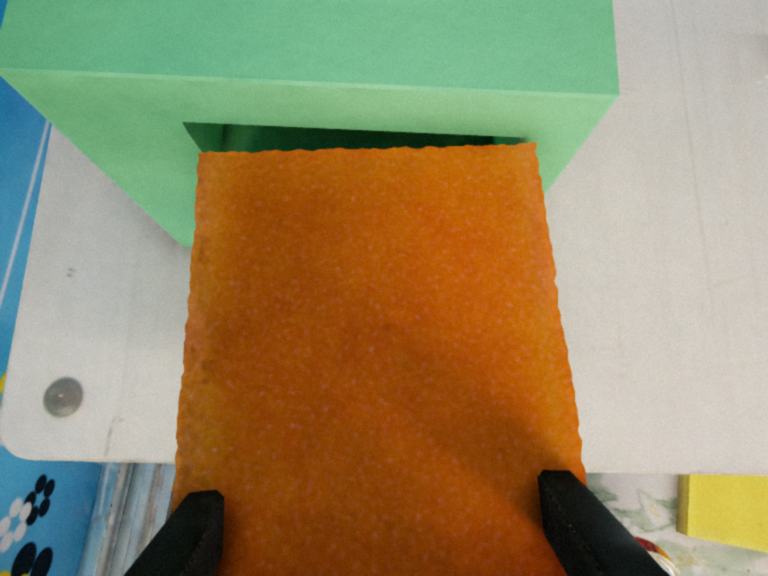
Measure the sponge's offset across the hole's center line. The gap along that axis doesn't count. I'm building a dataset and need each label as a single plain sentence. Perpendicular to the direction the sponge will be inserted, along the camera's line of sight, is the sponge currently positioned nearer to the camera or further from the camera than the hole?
It is positioned nearer to the camera.
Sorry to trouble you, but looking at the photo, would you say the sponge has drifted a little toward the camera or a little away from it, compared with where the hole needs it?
toward
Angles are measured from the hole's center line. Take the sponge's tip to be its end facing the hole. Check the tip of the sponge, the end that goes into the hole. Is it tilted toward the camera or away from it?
Away from it
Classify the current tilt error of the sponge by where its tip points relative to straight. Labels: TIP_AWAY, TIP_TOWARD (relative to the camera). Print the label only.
TIP_AWAY
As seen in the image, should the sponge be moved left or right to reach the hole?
Left
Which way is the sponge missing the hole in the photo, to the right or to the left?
It's missing it to the right.
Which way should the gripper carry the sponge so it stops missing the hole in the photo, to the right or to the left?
It should carry it to the left.
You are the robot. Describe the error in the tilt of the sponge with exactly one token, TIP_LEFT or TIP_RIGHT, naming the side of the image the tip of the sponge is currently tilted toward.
TIP_LEFT
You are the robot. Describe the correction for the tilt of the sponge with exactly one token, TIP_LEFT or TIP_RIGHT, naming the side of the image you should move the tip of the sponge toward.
TIP_RIGHT
